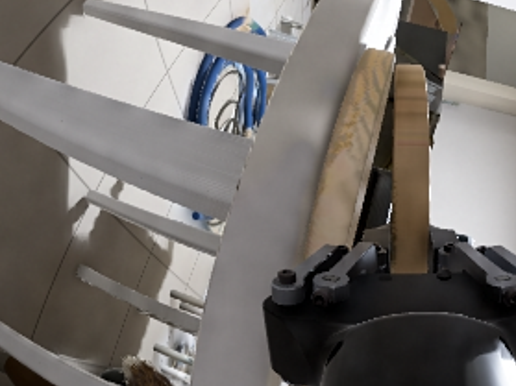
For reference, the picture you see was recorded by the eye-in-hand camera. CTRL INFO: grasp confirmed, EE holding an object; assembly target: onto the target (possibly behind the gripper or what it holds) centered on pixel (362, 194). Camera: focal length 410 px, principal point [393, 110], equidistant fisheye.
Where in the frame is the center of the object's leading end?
[392, 203]
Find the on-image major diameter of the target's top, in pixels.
288
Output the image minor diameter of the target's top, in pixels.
7
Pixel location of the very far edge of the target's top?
[364, 195]
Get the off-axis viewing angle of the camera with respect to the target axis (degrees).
89
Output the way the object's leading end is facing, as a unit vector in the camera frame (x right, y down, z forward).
[-1.00, -0.02, 0.01]
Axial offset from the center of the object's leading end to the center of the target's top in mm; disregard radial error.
22.8 mm
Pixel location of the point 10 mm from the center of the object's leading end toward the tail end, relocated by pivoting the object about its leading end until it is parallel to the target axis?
[405, 206]
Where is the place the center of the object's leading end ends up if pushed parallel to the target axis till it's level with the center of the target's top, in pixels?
[362, 196]
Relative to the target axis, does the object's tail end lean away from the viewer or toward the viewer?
Toward
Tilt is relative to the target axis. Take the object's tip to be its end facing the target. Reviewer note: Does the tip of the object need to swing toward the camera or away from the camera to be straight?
The tip needs to swing 3° toward the camera.
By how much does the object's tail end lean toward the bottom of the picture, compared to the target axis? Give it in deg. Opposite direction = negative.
-12
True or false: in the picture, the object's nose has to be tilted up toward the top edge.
True
